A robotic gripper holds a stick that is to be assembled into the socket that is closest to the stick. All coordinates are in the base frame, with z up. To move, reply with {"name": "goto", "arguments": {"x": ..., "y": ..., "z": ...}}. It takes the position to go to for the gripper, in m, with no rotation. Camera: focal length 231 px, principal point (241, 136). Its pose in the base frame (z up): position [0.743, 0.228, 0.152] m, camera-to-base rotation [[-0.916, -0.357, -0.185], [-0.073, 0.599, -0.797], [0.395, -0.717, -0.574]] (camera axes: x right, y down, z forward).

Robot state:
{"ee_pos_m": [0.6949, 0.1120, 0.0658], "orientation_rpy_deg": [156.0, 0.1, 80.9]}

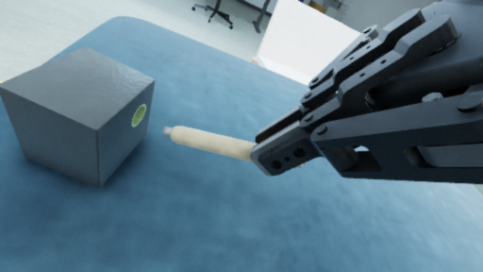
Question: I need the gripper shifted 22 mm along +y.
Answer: {"name": "goto", "arguments": {"x": 0.6949, "y": 0.1340, "z": 0.0658}}
